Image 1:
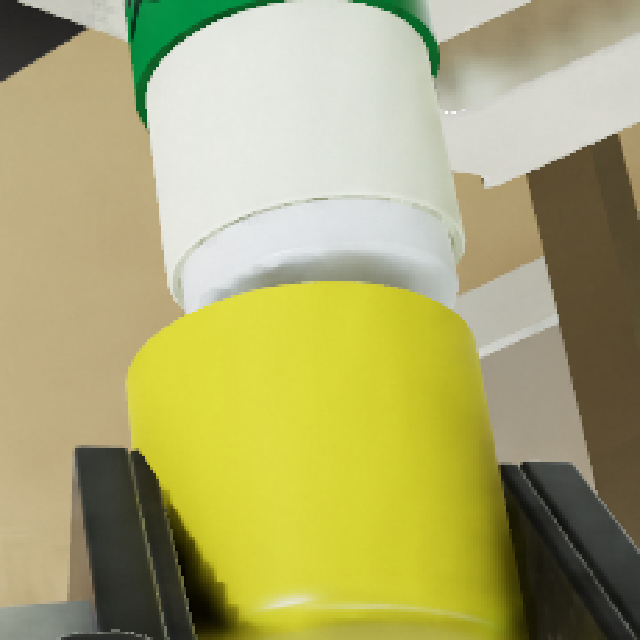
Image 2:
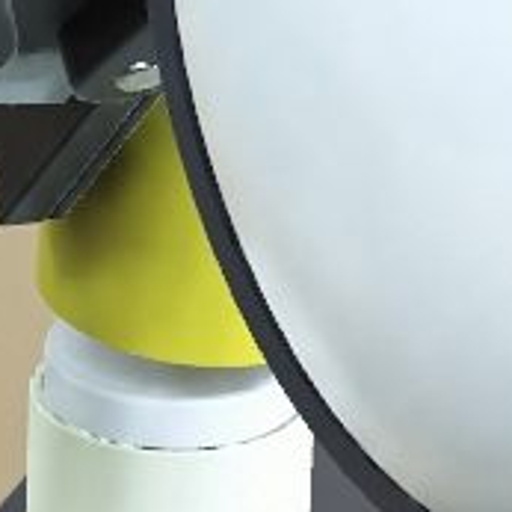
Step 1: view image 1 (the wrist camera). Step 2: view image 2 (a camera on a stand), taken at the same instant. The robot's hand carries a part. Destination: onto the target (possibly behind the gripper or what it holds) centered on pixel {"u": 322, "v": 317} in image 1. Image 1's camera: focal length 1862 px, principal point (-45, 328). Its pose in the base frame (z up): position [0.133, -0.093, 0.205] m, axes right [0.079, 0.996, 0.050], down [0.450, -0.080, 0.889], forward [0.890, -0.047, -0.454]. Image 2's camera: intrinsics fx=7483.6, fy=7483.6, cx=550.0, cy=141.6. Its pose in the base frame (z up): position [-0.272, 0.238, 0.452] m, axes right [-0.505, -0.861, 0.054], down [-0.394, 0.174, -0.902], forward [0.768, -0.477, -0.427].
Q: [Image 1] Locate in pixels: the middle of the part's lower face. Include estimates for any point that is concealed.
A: (299, 371)
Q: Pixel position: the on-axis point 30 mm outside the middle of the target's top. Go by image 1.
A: (373, 635)
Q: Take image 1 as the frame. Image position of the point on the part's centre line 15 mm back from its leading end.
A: (319, 522)
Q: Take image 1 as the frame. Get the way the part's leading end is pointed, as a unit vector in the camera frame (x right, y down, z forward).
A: [-0.02, -0.86, 0.51]
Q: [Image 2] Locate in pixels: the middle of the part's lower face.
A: (198, 286)
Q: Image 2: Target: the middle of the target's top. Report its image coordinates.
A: (173, 339)
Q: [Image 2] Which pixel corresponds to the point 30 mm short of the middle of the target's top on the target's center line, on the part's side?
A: (184, 53)
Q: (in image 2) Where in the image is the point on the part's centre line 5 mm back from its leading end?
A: (202, 240)
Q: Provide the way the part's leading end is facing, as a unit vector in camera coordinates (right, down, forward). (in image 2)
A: [-0.11, 0.88, 0.47]
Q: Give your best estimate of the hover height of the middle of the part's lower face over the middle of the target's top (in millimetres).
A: 4.9
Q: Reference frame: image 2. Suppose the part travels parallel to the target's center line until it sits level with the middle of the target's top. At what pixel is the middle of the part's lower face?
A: (196, 331)
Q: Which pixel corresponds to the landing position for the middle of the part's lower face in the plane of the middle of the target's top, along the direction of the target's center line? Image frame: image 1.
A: (292, 323)
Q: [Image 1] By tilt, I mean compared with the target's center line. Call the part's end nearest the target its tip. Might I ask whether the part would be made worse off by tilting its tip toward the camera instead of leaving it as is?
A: No
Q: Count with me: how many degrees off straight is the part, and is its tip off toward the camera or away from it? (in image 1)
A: 4.2 degrees, away from the camera.
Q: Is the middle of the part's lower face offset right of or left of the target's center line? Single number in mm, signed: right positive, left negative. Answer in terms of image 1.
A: -2.8
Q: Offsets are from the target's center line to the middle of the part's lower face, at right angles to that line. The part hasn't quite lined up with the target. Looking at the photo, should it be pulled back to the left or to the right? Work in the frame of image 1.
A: It should be pulled back to the right.
